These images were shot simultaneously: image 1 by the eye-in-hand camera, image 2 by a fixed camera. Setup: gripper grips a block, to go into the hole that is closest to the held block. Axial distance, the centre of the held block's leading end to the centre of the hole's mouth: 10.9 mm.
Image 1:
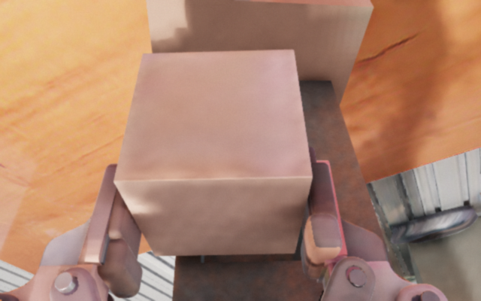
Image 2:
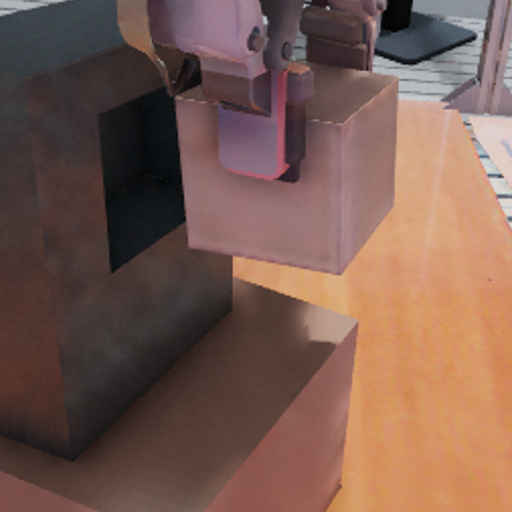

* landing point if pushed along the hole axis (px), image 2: (201, 138)
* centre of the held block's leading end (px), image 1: (225, 194)
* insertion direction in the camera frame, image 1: [-0.04, 0.67, 0.74]
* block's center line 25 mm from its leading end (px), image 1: (222, 163)
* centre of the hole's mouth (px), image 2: (167, 162)

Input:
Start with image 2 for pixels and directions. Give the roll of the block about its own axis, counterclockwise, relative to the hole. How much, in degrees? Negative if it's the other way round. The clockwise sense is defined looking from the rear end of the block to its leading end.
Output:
-2

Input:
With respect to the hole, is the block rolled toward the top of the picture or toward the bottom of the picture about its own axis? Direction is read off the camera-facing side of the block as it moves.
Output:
up
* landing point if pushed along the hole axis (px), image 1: (225, 207)
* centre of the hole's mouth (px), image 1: (264, 203)

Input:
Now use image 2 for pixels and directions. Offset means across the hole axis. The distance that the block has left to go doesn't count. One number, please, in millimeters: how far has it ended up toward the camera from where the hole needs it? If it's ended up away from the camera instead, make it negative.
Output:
-15 mm

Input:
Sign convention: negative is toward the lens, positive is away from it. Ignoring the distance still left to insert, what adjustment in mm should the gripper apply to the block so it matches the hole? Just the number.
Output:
-15

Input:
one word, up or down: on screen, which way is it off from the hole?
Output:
up

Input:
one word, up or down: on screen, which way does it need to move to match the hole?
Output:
down

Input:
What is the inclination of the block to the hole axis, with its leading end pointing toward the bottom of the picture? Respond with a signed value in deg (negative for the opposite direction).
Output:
7

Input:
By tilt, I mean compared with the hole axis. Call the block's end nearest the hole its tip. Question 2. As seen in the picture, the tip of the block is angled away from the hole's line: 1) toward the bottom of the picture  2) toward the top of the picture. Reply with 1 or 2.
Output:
1
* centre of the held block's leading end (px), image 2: (226, 146)

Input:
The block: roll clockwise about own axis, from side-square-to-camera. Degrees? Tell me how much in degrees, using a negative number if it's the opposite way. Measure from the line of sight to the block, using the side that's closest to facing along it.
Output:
-26
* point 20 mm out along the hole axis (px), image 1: (268, 177)
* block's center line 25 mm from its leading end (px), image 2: (287, 156)
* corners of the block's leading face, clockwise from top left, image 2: (173, 96), (261, 54), (266, 183), (188, 248)

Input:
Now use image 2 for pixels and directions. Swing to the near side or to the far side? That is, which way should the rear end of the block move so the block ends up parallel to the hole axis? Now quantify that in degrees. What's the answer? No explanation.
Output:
1 deg to the near side
